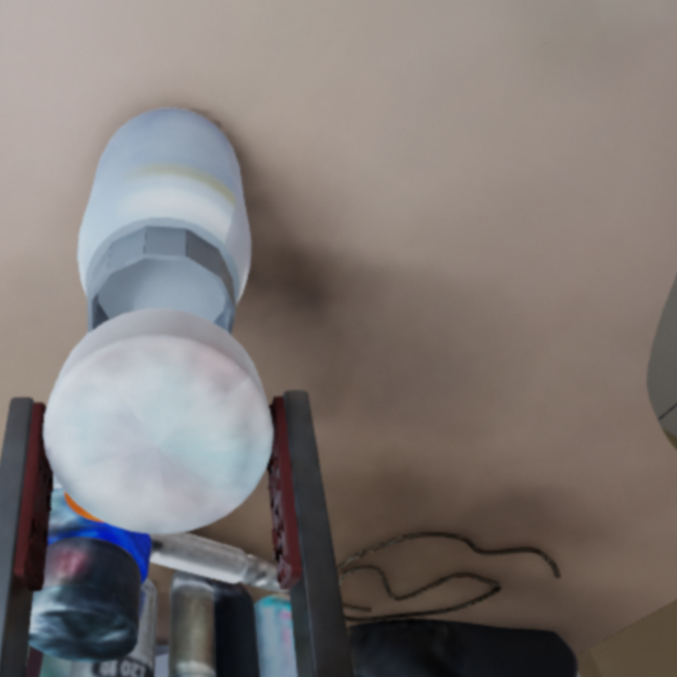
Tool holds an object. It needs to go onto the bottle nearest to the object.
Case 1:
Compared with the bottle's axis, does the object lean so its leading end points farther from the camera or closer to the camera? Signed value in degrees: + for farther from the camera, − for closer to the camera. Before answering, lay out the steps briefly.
If it were straight, the object would be seen about 44° from end-on
It's seen about 27° from end-on
Its back end leans 44 - 27 = 17° closer to the camera, so its leading end points farther from the camera
Answer: 17

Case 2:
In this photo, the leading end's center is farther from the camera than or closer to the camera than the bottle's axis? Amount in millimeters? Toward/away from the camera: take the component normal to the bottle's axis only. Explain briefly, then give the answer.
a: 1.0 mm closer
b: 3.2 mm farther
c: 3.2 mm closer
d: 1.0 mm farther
Leading end at [158, 406], bottle at [159, 321]
Gap along the axis ≈ 40.5 mm
Pushed straight on, it lands at [163, 313]
Its miss has a component of 8.8 px closer to the camera
Scale that way ≈ 2.77 px/mm
Offset = 8.8 / 2.77 = 3.2 mm
Answer: c

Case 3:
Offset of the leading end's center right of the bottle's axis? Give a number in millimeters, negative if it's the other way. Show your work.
Leading end at [158, 406], bottle at [159, 321]
Gap along the axis ≈ 40.5 mm
Pushed straight on, it lands at [163, 313]
Its miss has a component of 3.4 px right
Scale that way ≈ 3.32 px/mm
Offset = 3.4 / 3.32 = 1.0 mm
Answer: 1.0

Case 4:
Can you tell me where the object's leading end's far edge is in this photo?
[153, 489]

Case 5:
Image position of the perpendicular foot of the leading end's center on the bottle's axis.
[154, 414]
